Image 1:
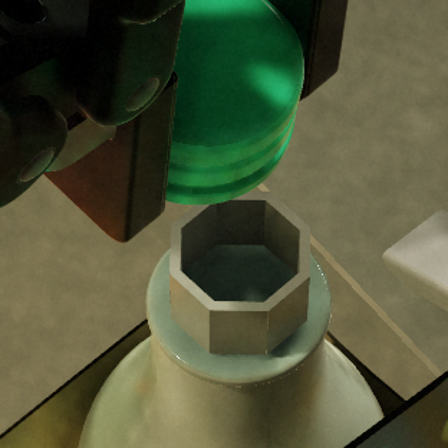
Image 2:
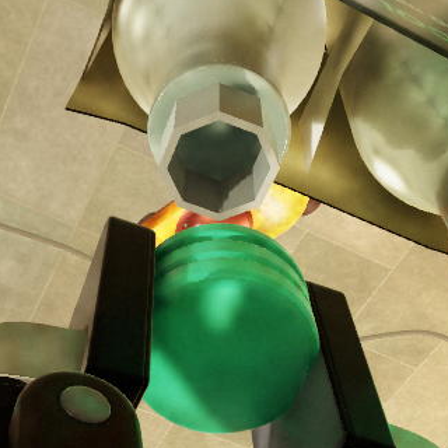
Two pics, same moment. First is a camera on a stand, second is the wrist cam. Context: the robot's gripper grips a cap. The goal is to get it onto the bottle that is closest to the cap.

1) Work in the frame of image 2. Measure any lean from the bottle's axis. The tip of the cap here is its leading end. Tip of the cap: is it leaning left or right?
Left.
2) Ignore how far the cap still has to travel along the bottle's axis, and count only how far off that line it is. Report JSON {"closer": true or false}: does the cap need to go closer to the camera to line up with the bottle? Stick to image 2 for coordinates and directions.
{"closer": true}
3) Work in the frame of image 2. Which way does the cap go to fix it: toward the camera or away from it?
Toward the camera, 7 mm.
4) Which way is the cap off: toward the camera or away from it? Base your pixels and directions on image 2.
Away from the camera, 7 mm.
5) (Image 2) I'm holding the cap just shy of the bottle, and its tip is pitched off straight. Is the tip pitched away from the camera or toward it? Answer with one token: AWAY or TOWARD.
AWAY
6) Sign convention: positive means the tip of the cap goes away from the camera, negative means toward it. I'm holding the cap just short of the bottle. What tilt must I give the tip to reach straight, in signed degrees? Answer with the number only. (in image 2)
-6.7
